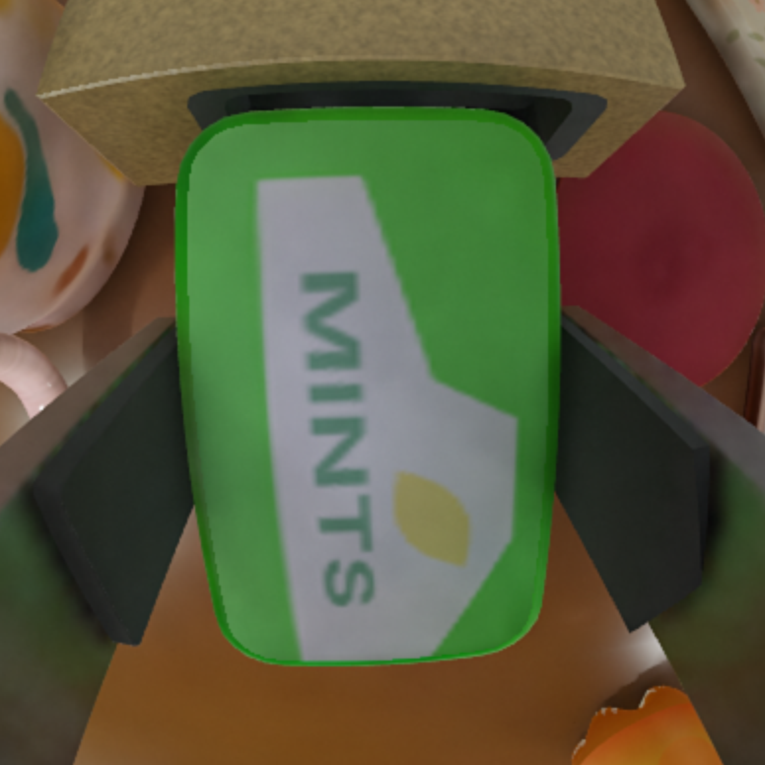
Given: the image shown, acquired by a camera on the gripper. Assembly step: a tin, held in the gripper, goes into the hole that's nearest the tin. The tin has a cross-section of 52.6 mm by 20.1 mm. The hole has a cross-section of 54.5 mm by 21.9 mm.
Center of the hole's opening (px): [399, 125]
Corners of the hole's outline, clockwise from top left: [218, 97], [580, 100], [535, 157], [249, 158]
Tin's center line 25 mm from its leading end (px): [368, 290]
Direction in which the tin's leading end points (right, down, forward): [-0.02, -1.00, -0.02]
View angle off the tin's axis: 71°
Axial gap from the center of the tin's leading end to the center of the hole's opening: 3.0 mm
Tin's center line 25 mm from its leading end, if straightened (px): [368, 287]
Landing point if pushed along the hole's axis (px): [364, 106]
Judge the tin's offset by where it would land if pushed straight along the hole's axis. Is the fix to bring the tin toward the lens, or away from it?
Away from the lens, 6.4 mm.
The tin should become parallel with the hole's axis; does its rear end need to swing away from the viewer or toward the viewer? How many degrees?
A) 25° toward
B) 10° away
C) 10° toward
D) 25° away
C
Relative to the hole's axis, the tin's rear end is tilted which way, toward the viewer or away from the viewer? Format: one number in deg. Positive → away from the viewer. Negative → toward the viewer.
+10
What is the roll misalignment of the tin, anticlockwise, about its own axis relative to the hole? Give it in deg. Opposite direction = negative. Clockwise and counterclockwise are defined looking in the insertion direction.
0
